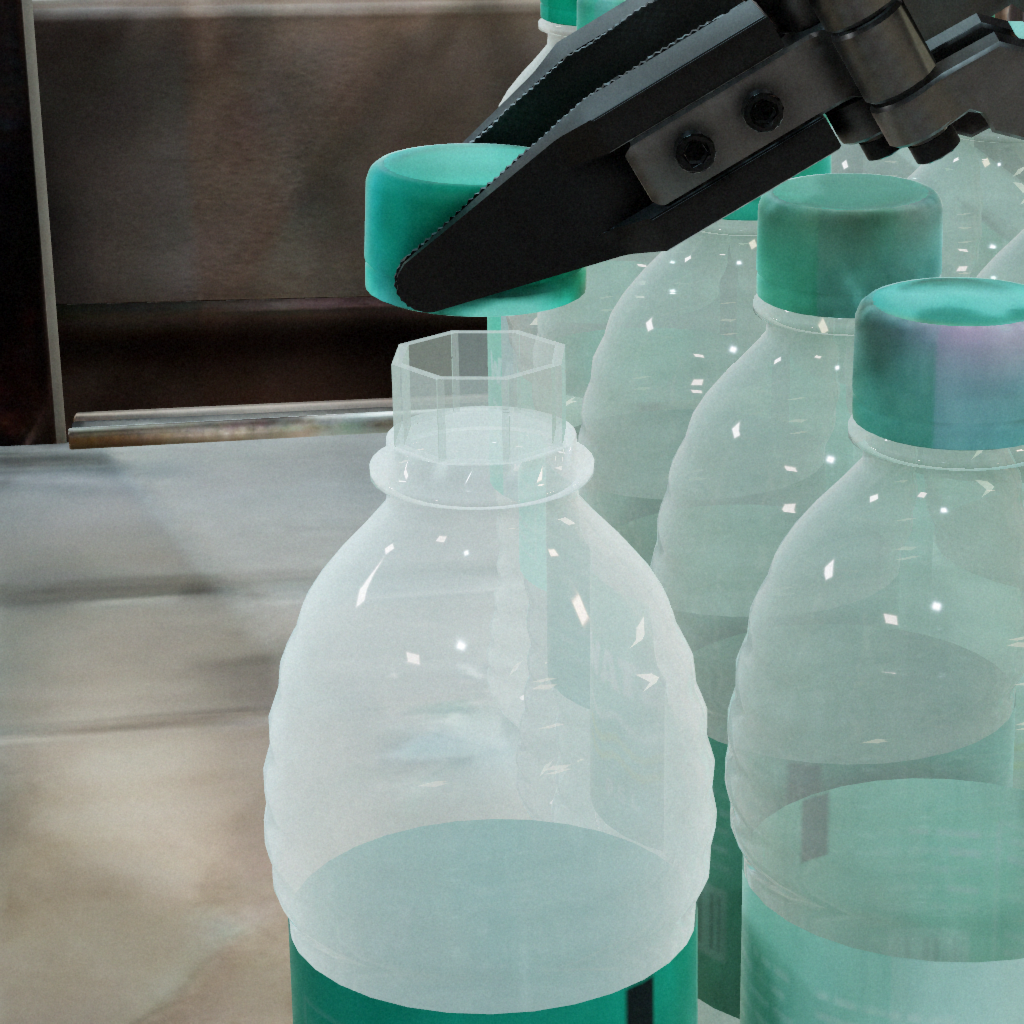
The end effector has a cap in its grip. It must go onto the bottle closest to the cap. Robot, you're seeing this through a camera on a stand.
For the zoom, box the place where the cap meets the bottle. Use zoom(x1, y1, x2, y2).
zoom(310, 110, 690, 490)
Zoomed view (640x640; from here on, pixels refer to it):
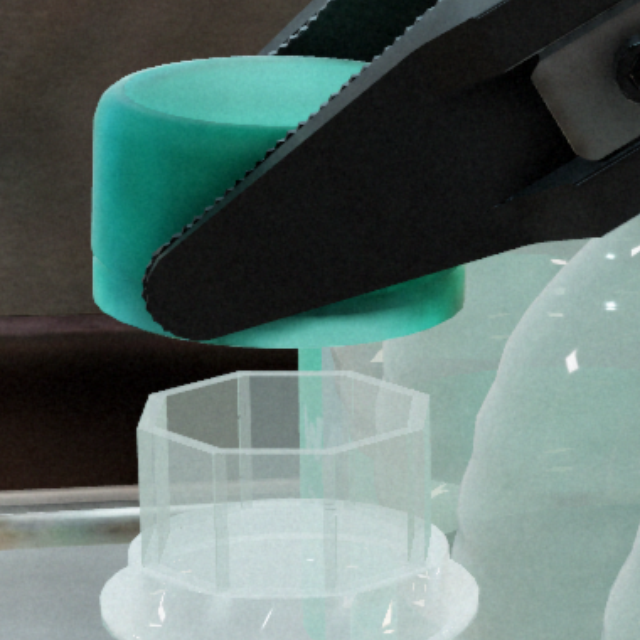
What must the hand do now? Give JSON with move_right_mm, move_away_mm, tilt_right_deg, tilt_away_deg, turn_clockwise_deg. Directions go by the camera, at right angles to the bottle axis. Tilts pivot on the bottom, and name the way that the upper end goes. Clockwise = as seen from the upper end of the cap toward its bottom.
{"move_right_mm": 0.3, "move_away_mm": -0.9, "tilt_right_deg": -2, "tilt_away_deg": 0, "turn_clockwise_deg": 0}
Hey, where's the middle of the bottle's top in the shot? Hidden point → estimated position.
(285, 410)
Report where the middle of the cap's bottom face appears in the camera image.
(279, 300)
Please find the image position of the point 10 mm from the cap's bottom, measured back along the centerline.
(280, 182)
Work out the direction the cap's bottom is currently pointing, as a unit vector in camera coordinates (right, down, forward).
[-0.02, 0.94, 0.34]
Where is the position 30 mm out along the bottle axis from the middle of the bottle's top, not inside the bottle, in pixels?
(276, 56)
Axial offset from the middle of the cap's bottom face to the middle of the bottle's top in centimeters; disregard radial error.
0.93 cm
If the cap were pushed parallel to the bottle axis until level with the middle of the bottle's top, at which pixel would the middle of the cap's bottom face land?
(281, 407)
